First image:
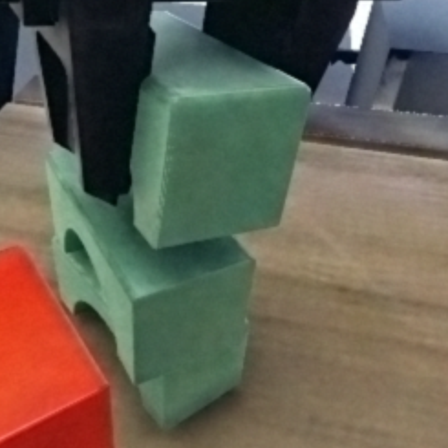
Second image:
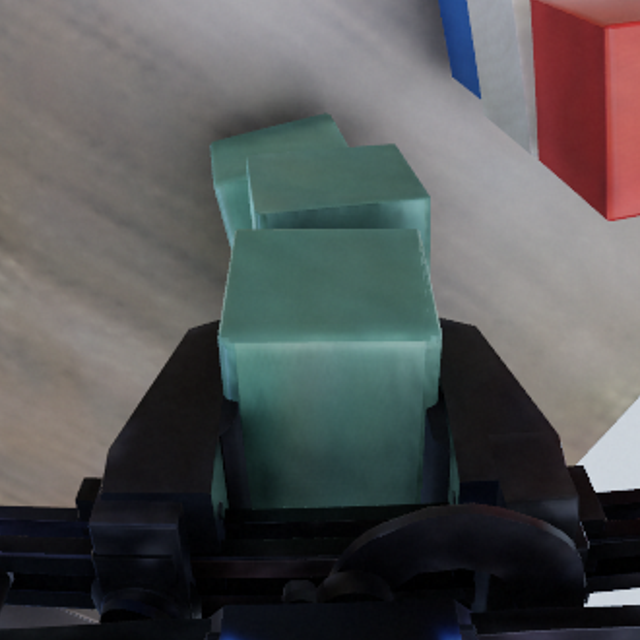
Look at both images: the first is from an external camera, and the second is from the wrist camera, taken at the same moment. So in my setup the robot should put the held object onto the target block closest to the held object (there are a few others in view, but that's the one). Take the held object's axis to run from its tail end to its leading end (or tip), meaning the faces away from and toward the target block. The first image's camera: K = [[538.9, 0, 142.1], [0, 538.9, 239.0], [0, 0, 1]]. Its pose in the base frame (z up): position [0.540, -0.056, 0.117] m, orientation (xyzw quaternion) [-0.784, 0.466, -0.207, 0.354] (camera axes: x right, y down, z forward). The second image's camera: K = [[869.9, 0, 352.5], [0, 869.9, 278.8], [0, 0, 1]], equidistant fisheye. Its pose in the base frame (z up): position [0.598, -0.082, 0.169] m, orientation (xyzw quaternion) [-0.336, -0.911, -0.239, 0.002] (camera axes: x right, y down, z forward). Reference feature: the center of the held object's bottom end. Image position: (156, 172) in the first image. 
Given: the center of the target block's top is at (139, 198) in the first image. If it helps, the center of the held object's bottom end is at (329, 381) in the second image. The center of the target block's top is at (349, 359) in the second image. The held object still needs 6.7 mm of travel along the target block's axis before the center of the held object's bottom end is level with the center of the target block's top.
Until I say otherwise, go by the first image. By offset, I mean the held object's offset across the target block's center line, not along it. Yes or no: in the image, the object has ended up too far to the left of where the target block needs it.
No
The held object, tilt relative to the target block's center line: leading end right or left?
left
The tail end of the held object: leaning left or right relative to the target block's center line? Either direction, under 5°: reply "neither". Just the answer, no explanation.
neither
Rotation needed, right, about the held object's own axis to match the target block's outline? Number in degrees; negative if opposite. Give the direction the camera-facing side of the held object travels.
1
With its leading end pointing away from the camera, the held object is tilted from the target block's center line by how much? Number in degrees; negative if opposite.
-7
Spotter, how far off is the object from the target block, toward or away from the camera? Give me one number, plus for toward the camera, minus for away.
-1.7 mm
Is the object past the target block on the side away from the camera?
Yes
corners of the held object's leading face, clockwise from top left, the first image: (62, 129), (158, 119), (280, 228), (154, 254)
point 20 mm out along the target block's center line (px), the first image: (138, 126)
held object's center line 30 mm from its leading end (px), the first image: (167, 43)
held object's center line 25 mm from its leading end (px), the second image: (335, 482)
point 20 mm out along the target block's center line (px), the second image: (369, 423)
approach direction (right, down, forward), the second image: [-0.16, -0.43, 0.89]
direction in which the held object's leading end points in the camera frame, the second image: [-0.06, -0.52, 0.85]
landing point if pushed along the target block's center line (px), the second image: (324, 361)
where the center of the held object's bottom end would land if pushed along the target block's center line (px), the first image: (156, 194)
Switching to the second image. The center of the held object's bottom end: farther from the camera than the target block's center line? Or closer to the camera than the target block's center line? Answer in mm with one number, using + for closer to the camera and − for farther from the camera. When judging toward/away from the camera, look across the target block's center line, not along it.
1.2
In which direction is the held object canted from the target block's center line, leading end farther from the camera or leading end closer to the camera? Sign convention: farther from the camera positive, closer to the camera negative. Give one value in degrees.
-4
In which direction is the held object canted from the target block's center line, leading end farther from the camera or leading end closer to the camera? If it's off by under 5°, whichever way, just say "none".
none
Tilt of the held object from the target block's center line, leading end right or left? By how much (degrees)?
right, 7°
